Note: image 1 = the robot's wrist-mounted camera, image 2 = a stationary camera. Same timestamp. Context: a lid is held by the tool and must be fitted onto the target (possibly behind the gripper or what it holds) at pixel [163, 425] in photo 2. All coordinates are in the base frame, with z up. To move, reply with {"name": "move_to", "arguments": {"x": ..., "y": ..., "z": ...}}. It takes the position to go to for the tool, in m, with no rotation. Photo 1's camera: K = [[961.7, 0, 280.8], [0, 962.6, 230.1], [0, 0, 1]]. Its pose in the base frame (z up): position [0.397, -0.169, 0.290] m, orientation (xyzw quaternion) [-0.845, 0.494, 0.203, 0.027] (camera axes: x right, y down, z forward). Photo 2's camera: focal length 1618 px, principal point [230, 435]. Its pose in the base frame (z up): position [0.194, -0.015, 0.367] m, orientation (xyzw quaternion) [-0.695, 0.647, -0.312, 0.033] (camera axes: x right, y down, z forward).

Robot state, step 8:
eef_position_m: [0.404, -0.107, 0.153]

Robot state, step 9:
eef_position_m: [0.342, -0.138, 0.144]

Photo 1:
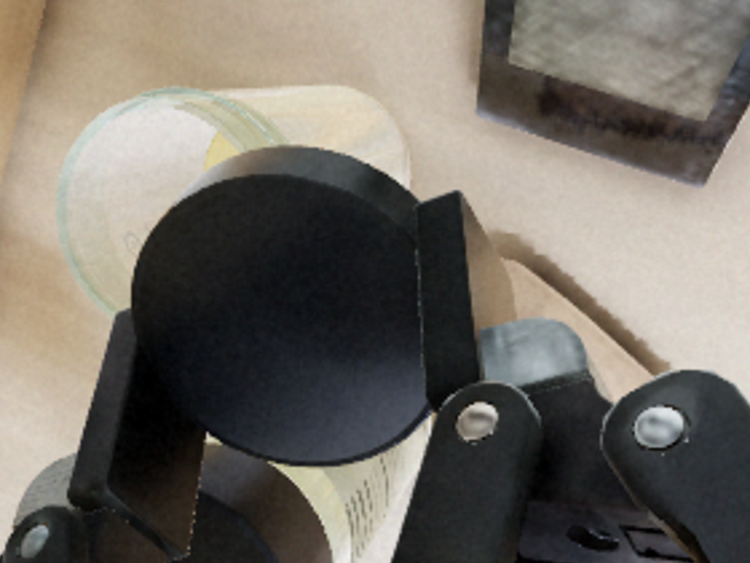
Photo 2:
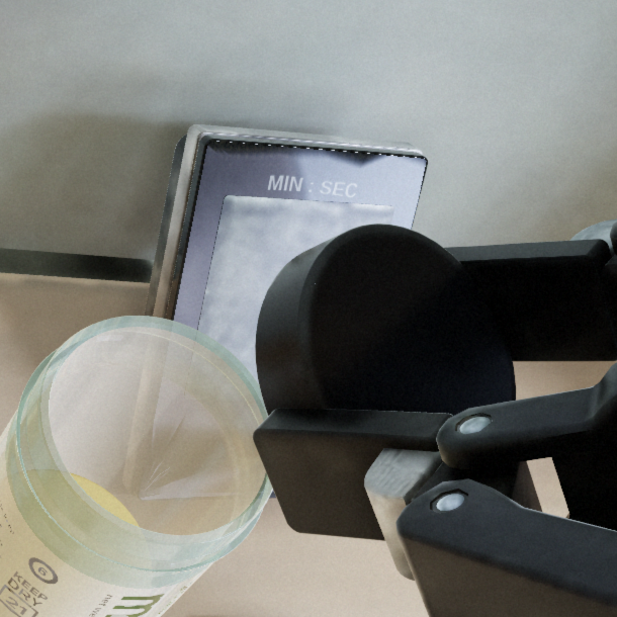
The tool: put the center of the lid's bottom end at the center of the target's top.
{"name": "move_to", "arguments": {"x": 0.333, "y": -0.104, "z": 0.130}}
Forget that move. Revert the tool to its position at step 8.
{"name": "move_to", "arguments": {"x": 0.404, "y": -0.107, "z": 0.153}}
